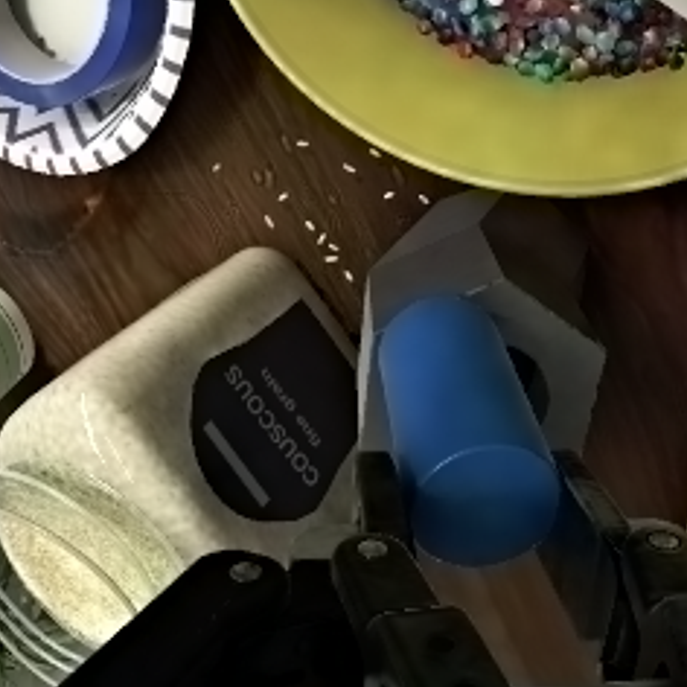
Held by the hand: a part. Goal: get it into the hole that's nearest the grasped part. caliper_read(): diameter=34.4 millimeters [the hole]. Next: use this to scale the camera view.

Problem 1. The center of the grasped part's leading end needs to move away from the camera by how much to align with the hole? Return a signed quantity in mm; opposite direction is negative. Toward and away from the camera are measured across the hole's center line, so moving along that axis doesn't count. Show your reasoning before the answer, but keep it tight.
Leading end at (439, 350), hole at (482, 404)
Gap along the axis ≈ 1.9 mm
Pushed straight in, it lands at (438, 347)
Its miss has a component of 66.1 px toward the camera
Scale that way ≈ 3.56 px/mm
Offset = 66.1 / 3.56 = 18.6 mm
=> 18.6
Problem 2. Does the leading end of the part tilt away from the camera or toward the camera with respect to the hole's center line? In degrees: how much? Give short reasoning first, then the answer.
Leading end at (439, 350)
50 mm back along its center line: (478, 479)
If it were straight, that would be at (465, 467)
The difference has a component of 15.1 px away from the camera
At about 4.28 px/mm, that's 15.1 / 4.28 = 3.5 mm
Its back end leans asin(3.5 / 50) = 4° that way, so its leading end points toward the camera
=> 4° toward
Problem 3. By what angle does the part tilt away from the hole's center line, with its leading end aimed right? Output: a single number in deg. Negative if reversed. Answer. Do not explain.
-2
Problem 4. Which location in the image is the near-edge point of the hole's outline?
(467, 344)
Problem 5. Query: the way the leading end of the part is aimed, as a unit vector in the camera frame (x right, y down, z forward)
[0.00, -0.54, 0.84]
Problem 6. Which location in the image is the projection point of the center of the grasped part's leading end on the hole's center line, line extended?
(483, 408)
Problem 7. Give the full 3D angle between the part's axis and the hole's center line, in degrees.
5
